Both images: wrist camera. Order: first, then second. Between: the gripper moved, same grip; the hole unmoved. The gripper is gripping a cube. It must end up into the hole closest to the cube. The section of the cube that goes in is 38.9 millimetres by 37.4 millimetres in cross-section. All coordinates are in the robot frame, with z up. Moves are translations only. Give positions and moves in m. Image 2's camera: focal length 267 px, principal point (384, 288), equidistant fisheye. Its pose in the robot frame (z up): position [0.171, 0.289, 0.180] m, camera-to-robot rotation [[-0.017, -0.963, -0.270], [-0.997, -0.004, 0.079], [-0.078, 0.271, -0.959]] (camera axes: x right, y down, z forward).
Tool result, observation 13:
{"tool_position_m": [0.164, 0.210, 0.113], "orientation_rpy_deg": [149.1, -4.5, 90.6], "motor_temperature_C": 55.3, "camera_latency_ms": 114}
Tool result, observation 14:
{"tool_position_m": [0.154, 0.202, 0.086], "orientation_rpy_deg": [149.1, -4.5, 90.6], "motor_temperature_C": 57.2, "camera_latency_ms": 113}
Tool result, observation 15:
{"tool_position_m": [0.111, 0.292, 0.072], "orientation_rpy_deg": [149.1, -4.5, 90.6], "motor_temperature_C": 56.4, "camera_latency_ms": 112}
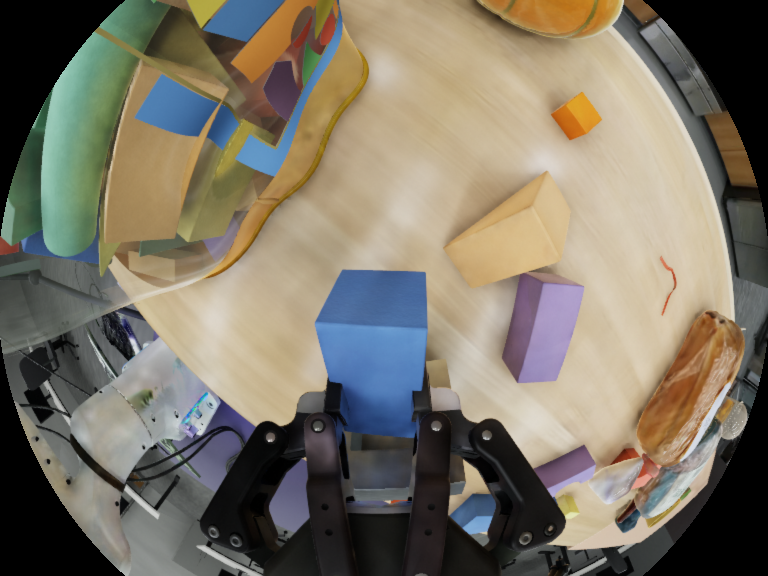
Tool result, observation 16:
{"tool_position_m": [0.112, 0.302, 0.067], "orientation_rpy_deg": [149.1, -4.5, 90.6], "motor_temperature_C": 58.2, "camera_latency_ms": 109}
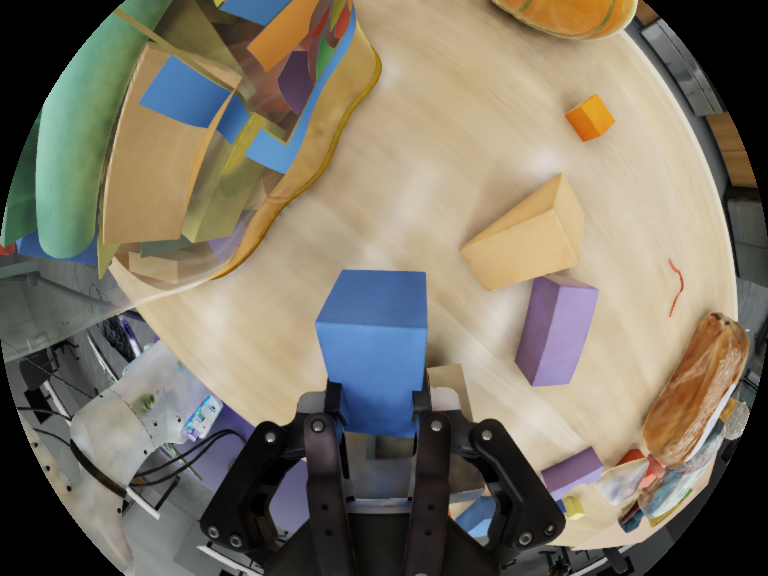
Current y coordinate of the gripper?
0.302 m
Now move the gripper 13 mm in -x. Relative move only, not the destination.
[-0.013, 0.000, 0.000]
